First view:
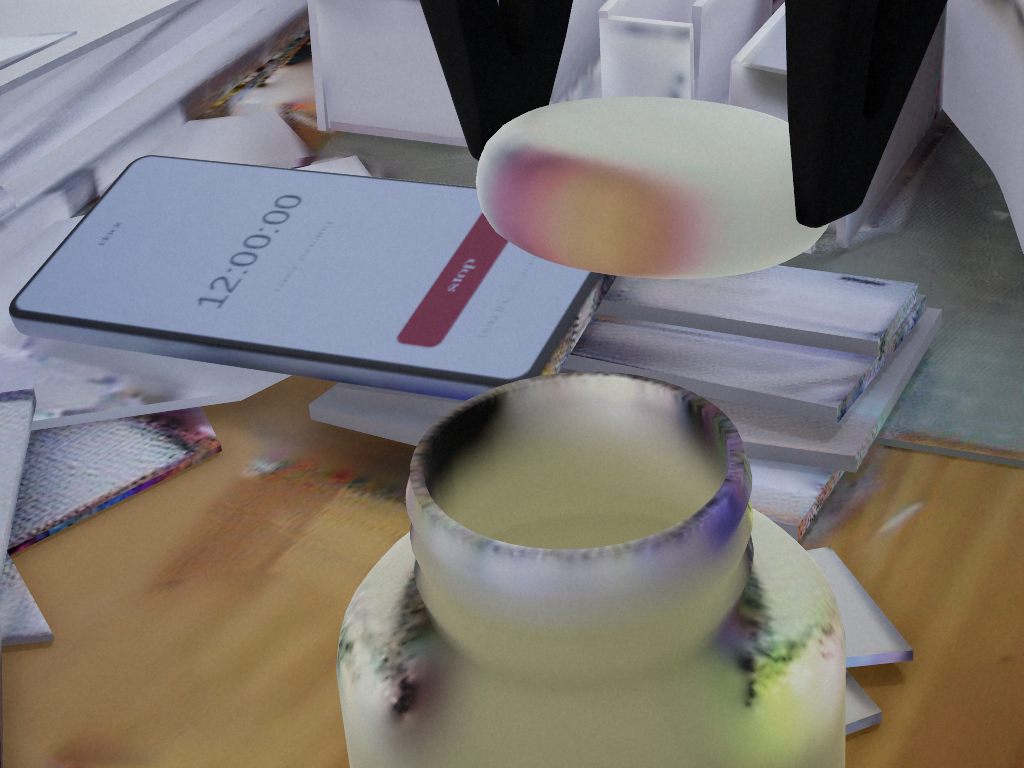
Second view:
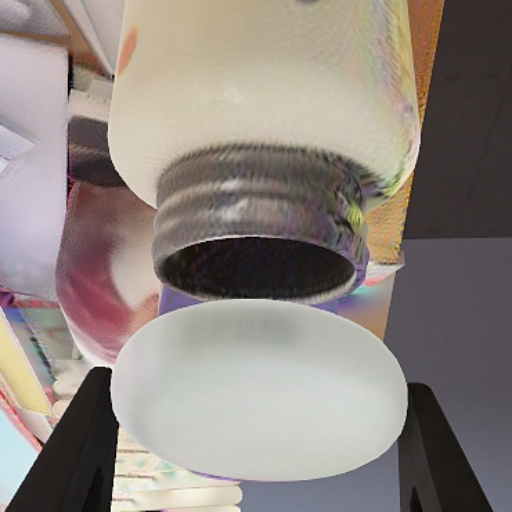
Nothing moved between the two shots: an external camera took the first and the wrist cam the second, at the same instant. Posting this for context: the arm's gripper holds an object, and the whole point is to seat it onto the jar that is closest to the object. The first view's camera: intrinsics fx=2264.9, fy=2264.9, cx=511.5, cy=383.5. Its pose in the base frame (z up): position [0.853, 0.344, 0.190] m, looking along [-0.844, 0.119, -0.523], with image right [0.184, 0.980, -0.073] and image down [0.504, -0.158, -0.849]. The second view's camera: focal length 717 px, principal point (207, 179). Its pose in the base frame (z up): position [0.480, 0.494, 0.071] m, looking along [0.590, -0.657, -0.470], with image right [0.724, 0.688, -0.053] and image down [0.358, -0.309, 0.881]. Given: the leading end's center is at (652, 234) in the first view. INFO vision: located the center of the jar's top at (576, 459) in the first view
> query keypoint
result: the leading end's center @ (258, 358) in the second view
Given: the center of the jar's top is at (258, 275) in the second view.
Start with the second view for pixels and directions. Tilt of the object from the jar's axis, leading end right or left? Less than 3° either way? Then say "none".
none
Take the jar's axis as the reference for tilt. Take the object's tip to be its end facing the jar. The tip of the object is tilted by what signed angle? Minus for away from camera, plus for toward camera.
-12°
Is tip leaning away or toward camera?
away
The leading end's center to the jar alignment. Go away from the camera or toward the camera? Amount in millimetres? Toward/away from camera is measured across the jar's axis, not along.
Away, 23.4 mm
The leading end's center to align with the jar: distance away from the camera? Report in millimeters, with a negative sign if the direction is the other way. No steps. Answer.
23.4
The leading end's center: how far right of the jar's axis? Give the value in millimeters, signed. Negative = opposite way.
0.2
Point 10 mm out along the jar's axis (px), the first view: (572, 399)
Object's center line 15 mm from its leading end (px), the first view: (658, 131)
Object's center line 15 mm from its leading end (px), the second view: (255, 441)
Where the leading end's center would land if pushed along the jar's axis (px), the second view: (260, 233)
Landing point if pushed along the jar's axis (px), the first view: (659, 380)
